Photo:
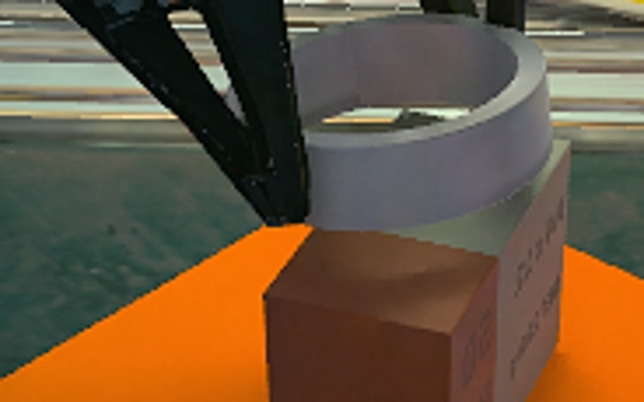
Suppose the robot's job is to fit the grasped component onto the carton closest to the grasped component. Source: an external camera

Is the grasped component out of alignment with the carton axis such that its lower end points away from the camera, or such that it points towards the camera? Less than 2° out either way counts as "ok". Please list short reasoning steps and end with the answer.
If it were straight, the grasped component would be seen about 60° from end-on
It's seen about 65° from end-on
Its rear end leans 65 - 60 = 5° away from the camera, so its lower end points towards the camera
=> towards
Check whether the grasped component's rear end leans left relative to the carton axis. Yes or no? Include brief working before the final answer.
Lower end at (396, 157)
20 mm back along its center line: (387, 89)
If it were straight, that would be at (395, 92)
The difference has a component of 8.7 px left
At about 3.71 px/mm, that's 8.7 / 3.71 = 2.3 mm
Its rear end leans asin(2.3 / 20) = 7° that way, so its lower end points right
=> yes
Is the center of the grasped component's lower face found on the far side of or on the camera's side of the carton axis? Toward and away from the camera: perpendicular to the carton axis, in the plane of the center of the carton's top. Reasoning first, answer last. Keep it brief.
Lower end at (396, 157), carton at (424, 212)
Gap along the axis ≈ 8.9 mm
Pushed straight on, it lands at (396, 185)
Its miss has a component of 26.7 px away from the camera
Scale that way ≈ 1.91 px/mm
Offset = 26.7 / 1.91 = 14.0 mm
=> far side
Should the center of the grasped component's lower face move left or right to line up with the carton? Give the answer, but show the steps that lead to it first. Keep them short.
Lower end at (396, 157), carton at (424, 212)
Gap along the axis ≈ 8.9 mm
Pushed straight on, it lands at (396, 185)
Its miss has a component of 28.7 px left
Scale that way ≈ 3.62 px/mm
Offset = 28.7 / 3.62 = 7.9 mm
=> right
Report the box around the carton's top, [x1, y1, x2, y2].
[259, 106, 573, 335]
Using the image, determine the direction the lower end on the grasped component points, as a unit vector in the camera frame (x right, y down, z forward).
[0.09, 0.80, 0.59]
